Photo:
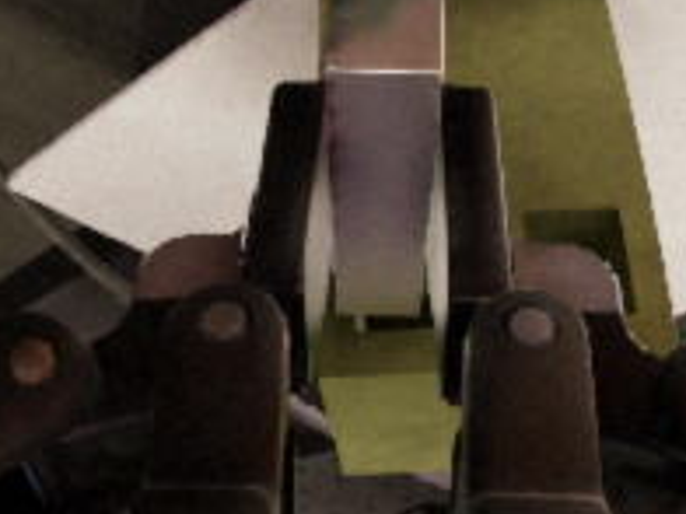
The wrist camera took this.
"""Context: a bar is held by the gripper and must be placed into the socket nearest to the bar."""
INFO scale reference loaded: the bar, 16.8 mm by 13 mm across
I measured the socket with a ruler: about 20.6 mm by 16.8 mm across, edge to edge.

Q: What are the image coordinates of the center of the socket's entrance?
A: [405, 272]
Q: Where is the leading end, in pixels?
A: [379, 270]
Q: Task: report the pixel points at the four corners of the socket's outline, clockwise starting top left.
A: [353, 221], [452, 215], [461, 326], [355, 331]
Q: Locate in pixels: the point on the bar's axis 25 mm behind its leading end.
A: [381, 183]
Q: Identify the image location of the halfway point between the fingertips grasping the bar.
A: [381, 140]
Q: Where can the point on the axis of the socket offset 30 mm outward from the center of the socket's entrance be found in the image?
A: [399, 169]
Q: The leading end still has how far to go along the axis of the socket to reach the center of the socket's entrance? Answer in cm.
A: 0.4 cm
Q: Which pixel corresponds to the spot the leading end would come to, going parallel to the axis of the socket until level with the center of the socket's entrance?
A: [380, 280]
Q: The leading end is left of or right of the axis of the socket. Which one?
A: left
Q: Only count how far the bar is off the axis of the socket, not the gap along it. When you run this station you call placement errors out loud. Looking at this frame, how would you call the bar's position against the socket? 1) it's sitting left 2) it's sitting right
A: 1
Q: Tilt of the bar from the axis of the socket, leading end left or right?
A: left
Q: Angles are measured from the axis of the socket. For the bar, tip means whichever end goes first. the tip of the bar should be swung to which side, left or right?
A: right
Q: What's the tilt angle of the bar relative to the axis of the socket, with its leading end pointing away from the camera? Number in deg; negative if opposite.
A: -1
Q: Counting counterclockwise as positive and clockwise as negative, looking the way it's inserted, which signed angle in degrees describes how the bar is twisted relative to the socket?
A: -4°
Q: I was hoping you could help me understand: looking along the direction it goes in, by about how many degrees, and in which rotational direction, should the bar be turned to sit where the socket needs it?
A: 4° counterclockwise
